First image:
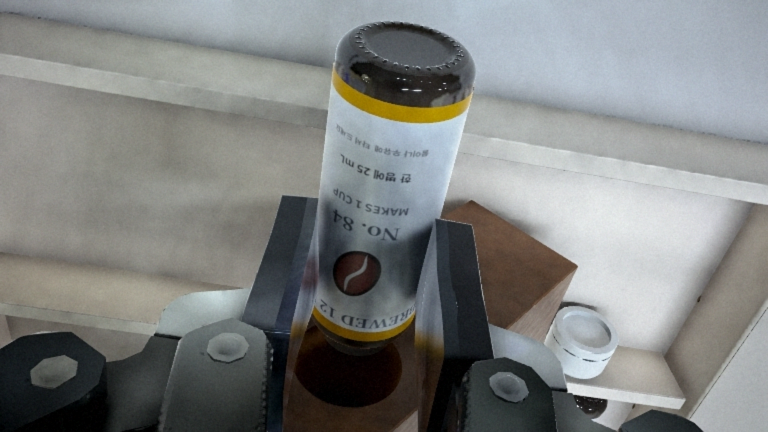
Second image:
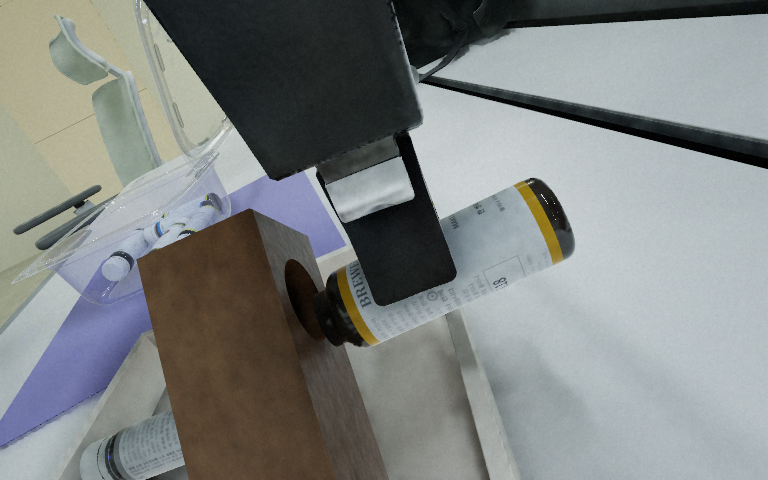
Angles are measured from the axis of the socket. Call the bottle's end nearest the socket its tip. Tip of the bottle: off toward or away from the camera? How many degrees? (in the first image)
Away, 2°

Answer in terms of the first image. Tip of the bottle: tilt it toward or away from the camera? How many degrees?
Toward, 2°

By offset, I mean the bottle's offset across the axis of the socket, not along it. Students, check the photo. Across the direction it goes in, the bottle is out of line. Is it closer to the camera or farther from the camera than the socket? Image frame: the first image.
Farther
